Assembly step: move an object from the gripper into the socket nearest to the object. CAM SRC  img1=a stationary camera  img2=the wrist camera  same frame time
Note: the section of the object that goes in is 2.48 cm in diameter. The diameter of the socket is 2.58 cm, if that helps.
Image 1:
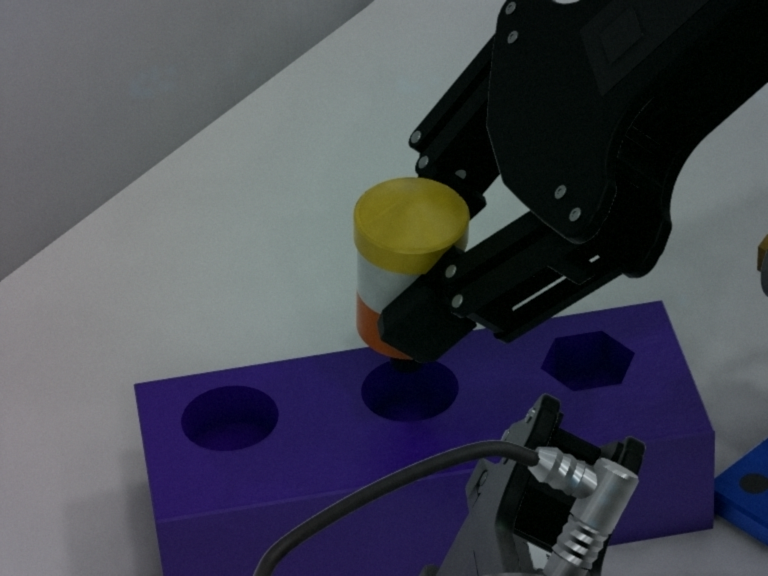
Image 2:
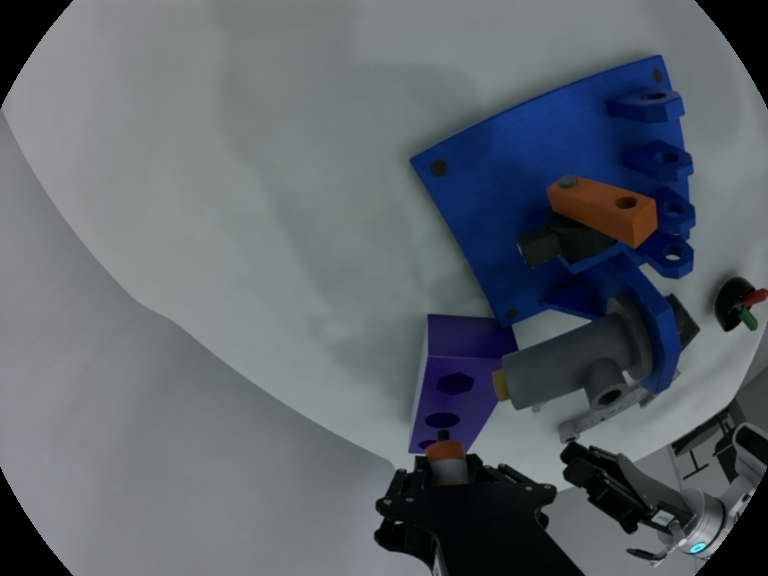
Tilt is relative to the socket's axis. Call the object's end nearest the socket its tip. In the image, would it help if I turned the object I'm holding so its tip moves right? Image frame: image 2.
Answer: Yes

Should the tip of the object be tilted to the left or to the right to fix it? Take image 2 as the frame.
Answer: The tip should be tilted to the right.

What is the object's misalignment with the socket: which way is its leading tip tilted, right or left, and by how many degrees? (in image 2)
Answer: Left, 5 degrees

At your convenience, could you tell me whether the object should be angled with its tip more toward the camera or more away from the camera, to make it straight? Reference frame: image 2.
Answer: Toward
